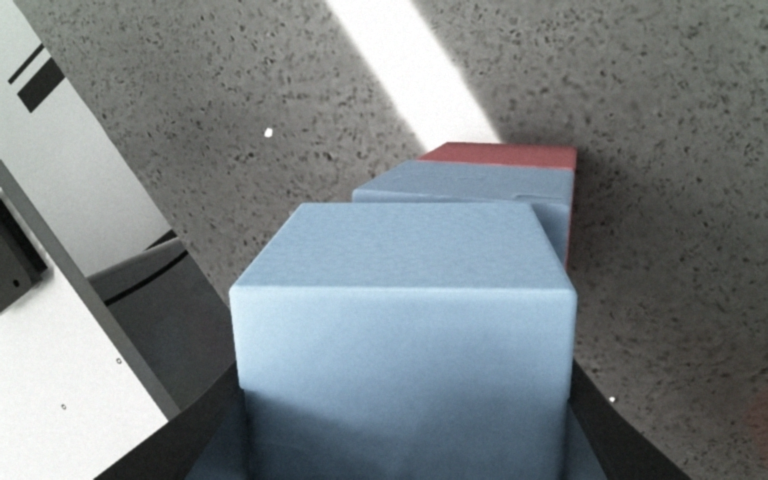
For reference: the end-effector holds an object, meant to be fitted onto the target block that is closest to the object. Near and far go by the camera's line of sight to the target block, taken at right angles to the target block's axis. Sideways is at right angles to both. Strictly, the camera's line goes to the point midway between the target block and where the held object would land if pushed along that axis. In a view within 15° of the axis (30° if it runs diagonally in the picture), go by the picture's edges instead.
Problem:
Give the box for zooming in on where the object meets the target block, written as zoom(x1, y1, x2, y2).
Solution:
zoom(280, 60, 700, 480)
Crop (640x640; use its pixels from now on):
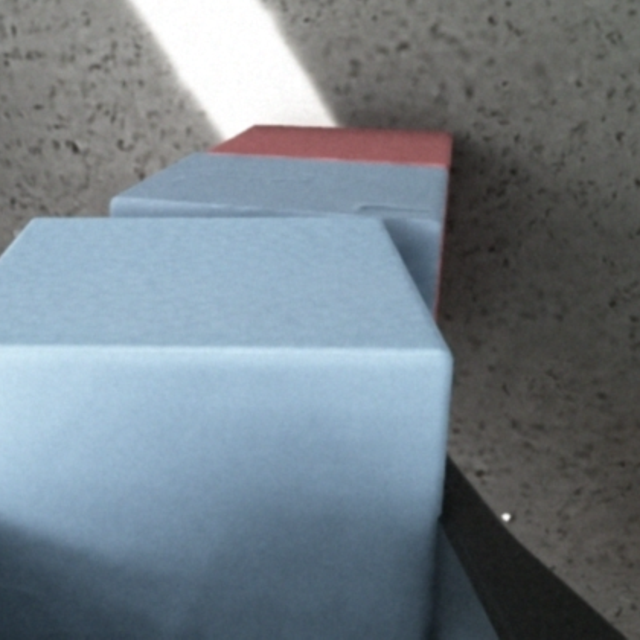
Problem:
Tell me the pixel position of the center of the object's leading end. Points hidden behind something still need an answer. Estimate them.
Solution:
(205, 379)
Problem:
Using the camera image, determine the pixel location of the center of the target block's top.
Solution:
(260, 363)
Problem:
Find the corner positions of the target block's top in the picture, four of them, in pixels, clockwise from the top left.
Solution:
(107, 195), (445, 221), (413, 531), (108, 480)
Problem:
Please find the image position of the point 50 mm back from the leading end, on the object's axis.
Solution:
(187, 559)
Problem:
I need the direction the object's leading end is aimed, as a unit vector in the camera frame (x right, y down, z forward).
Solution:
[0.09, -0.31, 0.95]
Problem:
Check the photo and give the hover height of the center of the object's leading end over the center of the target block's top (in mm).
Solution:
10.5 mm
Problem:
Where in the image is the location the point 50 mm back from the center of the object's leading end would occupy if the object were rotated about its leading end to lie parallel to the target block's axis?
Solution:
(99, 535)
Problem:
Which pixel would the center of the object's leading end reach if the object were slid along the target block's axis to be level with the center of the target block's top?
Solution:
(220, 358)
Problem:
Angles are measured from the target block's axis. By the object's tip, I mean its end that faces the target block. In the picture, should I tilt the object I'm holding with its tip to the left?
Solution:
No
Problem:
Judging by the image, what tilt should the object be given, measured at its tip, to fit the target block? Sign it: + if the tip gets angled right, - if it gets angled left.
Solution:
12°
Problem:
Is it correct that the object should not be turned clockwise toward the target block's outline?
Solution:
No
